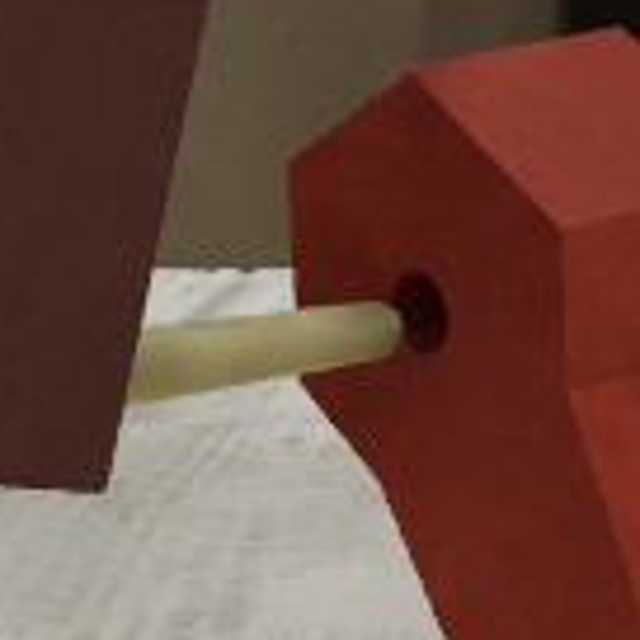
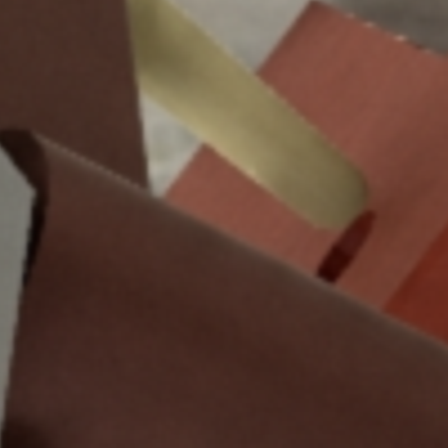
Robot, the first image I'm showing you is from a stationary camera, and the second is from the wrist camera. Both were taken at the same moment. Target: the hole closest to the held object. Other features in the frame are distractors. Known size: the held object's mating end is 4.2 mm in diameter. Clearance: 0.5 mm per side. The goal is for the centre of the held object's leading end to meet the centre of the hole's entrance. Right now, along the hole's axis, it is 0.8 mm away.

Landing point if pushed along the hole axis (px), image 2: [366, 220]
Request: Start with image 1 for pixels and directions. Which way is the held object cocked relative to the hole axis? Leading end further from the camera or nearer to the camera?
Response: Nearer
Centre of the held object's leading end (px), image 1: [392, 327]
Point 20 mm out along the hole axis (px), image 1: [140, 381]
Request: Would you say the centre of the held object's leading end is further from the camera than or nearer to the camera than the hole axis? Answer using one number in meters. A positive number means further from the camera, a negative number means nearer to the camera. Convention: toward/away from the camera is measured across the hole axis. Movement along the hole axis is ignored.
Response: +0.0019
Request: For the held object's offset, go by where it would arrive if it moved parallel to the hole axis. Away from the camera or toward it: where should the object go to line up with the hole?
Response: Toward it
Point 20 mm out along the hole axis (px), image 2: [0, 5]
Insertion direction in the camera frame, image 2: [0.81, 0.59, 0.03]
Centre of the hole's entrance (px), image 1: [419, 312]
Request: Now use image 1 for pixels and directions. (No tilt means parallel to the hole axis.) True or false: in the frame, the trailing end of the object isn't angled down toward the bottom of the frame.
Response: True
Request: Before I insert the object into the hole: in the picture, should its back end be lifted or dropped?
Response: Dropped
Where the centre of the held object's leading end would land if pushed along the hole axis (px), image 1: [402, 324]
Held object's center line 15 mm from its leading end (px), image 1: [172, 360]
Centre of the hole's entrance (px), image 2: [341, 254]
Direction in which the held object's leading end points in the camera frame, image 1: [0.92, -0.11, 0.39]
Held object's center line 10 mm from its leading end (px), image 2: [193, 78]
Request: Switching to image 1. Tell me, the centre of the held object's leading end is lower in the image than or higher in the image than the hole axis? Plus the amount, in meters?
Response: Lower, 0.0005 m
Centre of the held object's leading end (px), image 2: [352, 210]
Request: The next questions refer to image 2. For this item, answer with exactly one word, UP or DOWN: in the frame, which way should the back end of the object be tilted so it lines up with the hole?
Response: DOWN
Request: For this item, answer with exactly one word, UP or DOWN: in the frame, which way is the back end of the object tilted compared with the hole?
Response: UP
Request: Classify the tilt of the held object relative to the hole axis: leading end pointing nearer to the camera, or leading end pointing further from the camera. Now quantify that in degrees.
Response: Further, 6°
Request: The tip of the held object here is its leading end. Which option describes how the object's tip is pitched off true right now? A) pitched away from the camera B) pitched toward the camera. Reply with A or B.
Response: A
